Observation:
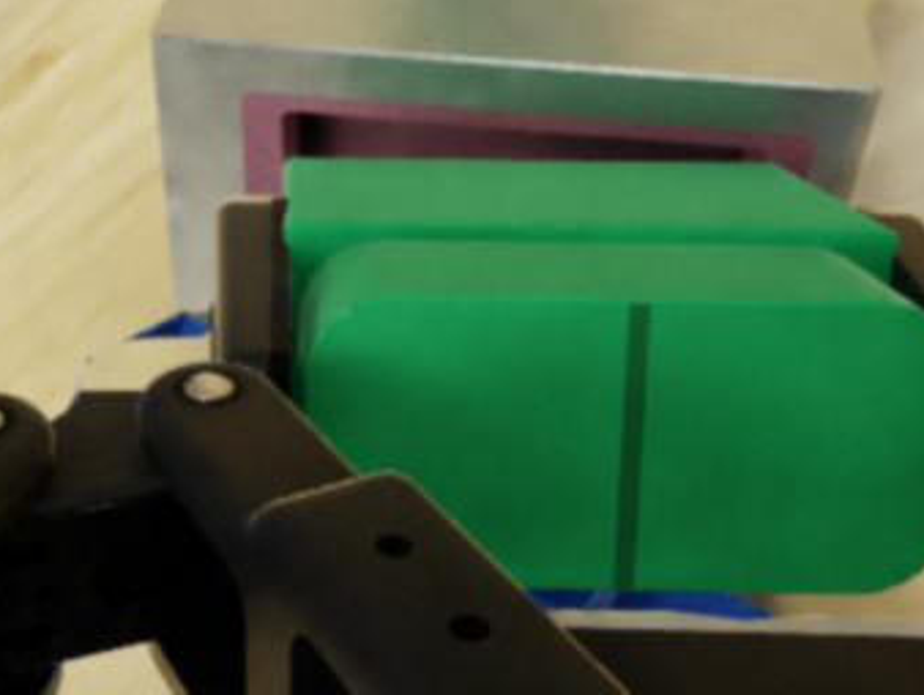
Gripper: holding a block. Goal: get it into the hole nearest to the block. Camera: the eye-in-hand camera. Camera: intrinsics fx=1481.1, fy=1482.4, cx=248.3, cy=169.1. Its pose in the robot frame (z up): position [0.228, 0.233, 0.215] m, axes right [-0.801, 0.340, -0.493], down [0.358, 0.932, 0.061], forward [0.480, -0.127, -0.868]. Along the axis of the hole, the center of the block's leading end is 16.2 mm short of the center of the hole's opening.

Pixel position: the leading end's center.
(526, 279)
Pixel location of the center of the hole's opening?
(509, 220)
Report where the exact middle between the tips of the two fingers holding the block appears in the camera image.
(554, 270)
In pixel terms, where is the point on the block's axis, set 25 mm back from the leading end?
(562, 337)
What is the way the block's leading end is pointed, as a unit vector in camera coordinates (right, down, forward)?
[0.02, -0.19, 0.98]
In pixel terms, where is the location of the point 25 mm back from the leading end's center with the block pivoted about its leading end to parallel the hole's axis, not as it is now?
(519, 426)
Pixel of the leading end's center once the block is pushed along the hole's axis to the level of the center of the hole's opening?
(530, 197)
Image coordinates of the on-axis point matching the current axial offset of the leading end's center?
(504, 301)
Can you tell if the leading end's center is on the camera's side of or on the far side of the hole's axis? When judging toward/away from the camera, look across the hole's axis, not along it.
camera's side
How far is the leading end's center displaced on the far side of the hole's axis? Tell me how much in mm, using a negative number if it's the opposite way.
-4.3
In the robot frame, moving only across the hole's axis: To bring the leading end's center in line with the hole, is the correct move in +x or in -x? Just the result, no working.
+x
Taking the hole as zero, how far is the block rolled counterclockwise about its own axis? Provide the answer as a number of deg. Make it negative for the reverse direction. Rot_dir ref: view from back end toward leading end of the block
1
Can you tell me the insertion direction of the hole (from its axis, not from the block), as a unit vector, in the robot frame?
[0.00, -0.62, -0.78]
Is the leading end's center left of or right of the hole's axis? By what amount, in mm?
2.6 mm right
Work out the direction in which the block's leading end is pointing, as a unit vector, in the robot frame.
[0.39, -0.29, -0.87]
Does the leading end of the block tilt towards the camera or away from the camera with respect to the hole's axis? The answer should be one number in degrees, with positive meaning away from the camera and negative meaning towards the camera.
29
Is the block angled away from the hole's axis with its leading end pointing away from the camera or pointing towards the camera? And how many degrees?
29° away
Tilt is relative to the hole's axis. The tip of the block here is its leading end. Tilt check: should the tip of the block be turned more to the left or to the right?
right
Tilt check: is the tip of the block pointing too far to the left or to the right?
left
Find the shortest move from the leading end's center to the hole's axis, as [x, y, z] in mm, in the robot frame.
[4.5, 1.8, -1.4]
